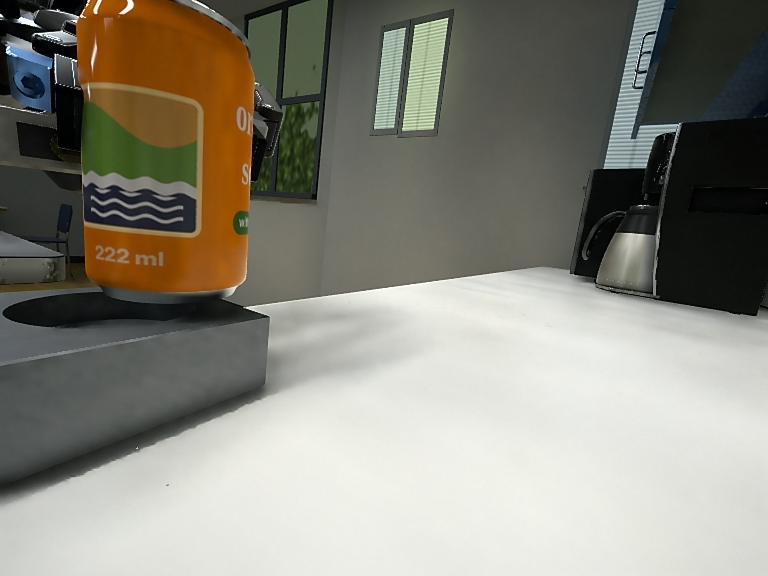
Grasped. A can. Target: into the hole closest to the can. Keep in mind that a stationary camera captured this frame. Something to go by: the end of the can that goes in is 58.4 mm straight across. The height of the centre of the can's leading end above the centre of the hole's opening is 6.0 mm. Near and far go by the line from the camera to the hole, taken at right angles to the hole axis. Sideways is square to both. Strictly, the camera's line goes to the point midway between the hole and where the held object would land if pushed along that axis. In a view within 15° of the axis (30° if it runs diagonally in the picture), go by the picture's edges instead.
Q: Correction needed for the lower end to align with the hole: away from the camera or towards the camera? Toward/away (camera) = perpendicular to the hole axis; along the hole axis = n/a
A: Towards
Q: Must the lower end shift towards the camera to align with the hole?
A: Yes
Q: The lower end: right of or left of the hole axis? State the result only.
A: Right
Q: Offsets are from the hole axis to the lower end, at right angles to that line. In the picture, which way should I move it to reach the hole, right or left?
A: left
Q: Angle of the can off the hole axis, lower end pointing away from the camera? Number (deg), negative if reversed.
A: 0.5
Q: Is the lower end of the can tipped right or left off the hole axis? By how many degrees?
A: 1.0° right
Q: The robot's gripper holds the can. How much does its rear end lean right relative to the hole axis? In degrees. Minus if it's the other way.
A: -1.0
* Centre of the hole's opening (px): [111, 306]
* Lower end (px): [174, 291]
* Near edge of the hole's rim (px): [105, 328]
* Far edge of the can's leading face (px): [170, 280]
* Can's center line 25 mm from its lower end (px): [174, 233]
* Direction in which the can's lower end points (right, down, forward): [-0.11, 0.98, 0.17]
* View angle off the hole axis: 76.2°
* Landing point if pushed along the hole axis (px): [173, 304]
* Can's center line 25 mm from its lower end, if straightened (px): [175, 233]
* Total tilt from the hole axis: 1.2°
